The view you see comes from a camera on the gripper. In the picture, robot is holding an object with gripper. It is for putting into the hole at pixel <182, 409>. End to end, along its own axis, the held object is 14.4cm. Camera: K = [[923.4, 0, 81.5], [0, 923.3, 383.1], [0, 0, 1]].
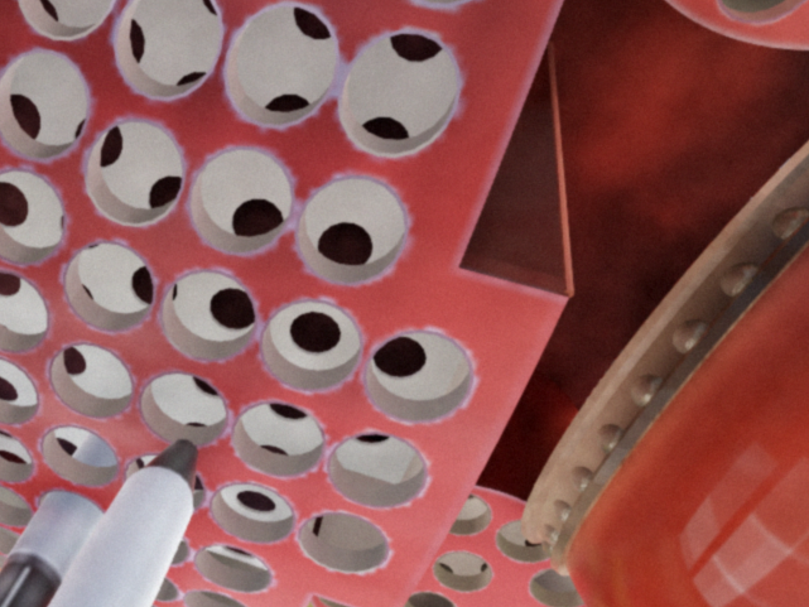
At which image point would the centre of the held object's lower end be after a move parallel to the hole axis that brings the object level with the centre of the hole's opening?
[190, 437]
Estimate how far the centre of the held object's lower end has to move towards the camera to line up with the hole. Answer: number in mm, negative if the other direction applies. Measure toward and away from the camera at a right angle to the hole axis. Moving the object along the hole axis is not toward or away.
+4.3
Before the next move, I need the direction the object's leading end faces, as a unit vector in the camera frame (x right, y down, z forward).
[0.38, -0.50, 0.78]
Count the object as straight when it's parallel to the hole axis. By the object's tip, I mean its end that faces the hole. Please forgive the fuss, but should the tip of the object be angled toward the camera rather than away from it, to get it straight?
Yes
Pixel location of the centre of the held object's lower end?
[187, 446]
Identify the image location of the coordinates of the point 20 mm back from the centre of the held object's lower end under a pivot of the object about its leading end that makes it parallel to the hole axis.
[148, 536]
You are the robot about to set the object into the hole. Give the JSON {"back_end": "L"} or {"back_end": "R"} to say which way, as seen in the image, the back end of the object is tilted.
{"back_end": "L"}
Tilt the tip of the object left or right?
Left
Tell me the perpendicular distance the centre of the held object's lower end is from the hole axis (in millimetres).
5.1
